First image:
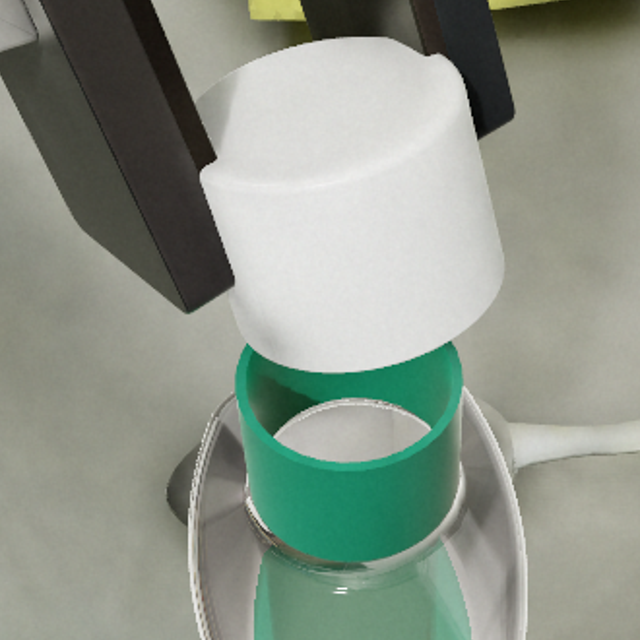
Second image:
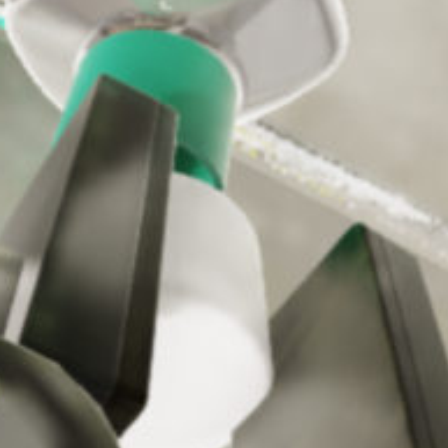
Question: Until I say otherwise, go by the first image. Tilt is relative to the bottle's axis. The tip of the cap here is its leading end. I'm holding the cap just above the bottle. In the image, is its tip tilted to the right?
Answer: Yes
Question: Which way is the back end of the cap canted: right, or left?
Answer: It's canted left.
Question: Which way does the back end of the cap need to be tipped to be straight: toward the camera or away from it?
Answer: The back end needs to be tipped toward the camera.
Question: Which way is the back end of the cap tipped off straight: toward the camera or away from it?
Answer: The back end is tipped away from the camera.
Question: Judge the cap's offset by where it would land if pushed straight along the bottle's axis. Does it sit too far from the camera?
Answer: Yes.
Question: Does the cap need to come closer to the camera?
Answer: Yes.
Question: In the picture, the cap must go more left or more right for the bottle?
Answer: More left
